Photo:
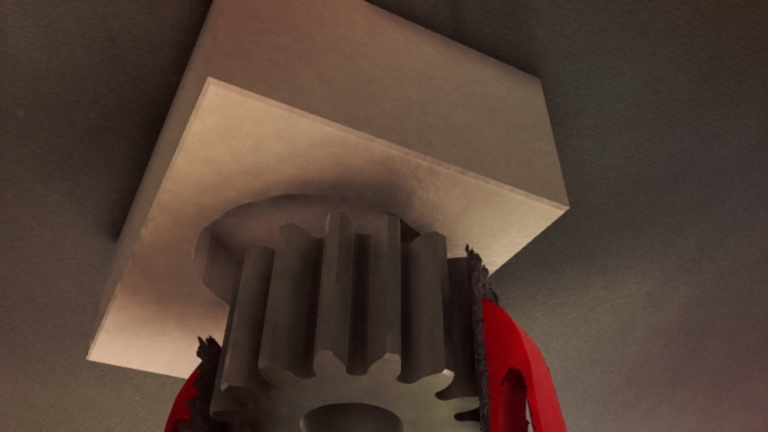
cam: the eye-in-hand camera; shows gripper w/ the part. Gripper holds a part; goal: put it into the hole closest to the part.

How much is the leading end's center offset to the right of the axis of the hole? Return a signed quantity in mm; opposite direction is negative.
+8

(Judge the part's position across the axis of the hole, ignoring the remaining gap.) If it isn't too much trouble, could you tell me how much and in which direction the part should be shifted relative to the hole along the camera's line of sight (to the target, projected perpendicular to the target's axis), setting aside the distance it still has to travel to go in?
4 mm away from the camera

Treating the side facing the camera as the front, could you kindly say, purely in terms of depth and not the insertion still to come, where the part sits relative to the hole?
In front of it

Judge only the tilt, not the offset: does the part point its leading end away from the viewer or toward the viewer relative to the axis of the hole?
away

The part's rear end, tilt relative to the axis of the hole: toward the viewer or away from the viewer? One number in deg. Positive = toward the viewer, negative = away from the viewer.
+4.7
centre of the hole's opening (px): (314, 268)
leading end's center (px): (358, 292)
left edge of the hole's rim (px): (193, 266)
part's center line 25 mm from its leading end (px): (351, 426)
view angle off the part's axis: 53.7°
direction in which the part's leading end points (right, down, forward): [0.01, -0.73, 0.68]
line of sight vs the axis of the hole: 56.6°
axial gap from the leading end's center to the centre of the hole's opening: 8 mm
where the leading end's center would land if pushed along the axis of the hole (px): (358, 256)
